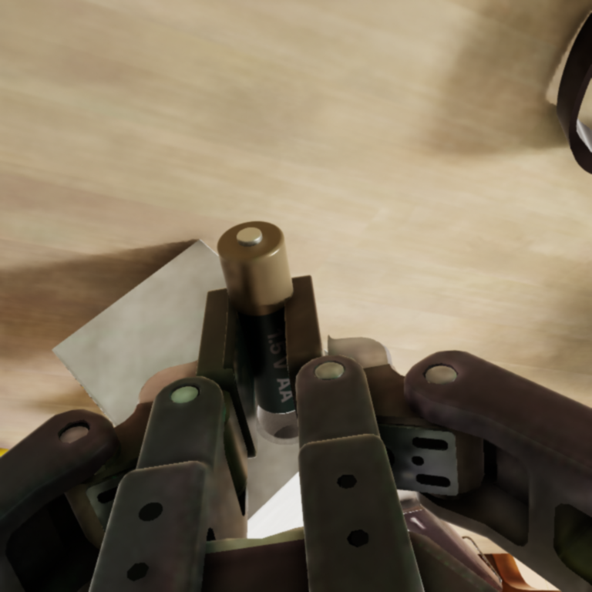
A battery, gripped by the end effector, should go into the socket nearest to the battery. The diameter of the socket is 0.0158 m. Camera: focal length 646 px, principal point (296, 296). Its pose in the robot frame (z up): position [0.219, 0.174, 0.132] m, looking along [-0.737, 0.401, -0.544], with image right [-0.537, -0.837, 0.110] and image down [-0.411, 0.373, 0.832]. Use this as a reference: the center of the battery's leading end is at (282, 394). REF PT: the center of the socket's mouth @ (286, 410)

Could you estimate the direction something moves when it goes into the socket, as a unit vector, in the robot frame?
[-0.88, 0.48, 0.00]
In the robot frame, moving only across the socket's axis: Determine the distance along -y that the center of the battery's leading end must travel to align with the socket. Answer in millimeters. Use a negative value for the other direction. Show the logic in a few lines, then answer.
Move right ≈ 0.2 mm, along [-0.48, -0.87, -0.09]
Move farther from the camera ≈ -0.2 mm, along [0.04, 0.08, -1.00]
y: 0.2 × -0.87 + -0.2 × 0.08 = -0.2 mm
Answer: +0.2
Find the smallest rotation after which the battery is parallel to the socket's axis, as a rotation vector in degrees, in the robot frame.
[-8, -15, -2]
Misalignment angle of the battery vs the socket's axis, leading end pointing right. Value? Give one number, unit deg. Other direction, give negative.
0
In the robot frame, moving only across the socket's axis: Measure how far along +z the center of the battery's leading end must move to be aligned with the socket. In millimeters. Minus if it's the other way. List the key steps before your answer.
Move right ≈ 0.2 mm, along [-0.48, -0.87, -0.09]
Move farther from the camera ≈ -0.2 mm, along [0.04, 0.08, -1.00]
z: 0.2 × -0.09 + -0.2 × -1.0 = 0.2 mm
Answer: +0.2
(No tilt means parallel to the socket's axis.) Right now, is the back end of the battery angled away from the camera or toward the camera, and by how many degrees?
Away from the camera, 17 degrees
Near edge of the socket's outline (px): (292, 438)
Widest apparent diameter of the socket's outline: 59 px
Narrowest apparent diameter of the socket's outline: 55 px
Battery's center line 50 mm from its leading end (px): (249, 235)
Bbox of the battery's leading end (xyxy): [255, 374, 310, 416]
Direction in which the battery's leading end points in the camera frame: [0.12, 0.75, 0.65]
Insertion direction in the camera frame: [0.07, 0.54, 0.84]
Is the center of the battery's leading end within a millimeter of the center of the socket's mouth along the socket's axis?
No
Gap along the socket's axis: 9.9 mm
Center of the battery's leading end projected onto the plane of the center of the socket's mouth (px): (285, 409)
